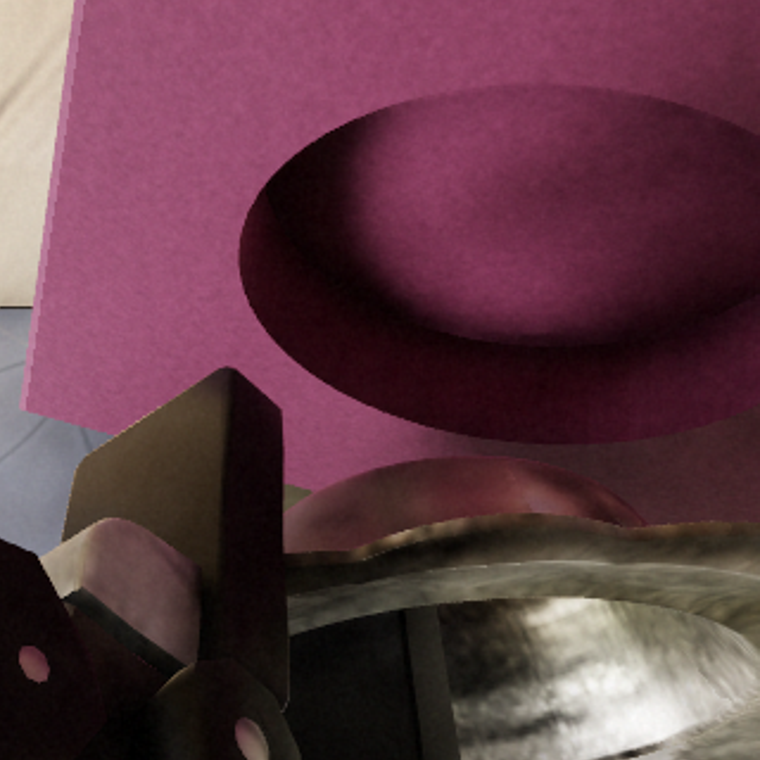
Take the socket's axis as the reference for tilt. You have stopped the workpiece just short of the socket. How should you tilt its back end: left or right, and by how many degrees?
Left, 13°
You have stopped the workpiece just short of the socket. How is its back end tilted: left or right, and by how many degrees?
Right, 13°
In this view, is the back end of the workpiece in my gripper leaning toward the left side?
No
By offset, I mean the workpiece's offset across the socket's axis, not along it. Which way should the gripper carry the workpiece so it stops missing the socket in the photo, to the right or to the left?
It should carry it to the right.
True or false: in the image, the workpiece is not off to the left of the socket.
False
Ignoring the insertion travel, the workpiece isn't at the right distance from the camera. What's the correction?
Bring it closer to the camera.
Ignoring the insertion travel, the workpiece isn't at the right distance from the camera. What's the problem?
It's too far from the camera.
